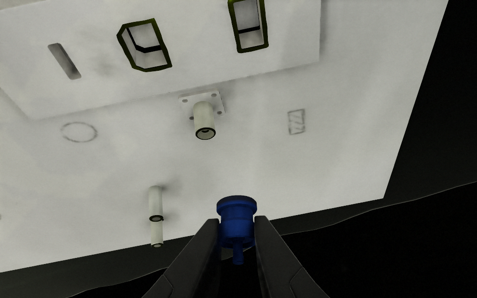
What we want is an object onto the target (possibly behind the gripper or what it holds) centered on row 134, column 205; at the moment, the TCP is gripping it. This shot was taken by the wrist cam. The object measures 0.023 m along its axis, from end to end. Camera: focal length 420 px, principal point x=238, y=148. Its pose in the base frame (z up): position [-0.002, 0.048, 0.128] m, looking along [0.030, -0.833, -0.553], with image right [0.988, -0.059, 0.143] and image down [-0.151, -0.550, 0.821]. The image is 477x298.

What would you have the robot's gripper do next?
Tilt the object's rear end 7° to the right, pivoting on its leading end. Move the object 0.008 m to the left and 0.004 m away from the viewer. Then push it straight on.

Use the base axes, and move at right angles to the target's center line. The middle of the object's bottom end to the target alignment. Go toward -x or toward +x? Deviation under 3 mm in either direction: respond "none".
-x

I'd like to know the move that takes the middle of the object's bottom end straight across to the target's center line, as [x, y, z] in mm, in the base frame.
[-8.3, -3.5, 0.0]

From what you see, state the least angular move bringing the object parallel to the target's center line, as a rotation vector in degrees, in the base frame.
[-1, 7, 0]

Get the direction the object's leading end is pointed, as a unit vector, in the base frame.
[0.12, 0.02, -0.99]
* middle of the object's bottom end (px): x=236, y=202
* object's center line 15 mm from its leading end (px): x=237, y=242
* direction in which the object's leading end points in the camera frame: [-0.02, -0.84, 0.54]
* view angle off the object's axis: 65°
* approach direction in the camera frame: [-0.14, -0.82, 0.55]
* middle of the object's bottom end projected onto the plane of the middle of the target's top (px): x=224, y=126
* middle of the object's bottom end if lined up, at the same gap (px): x=215, y=210
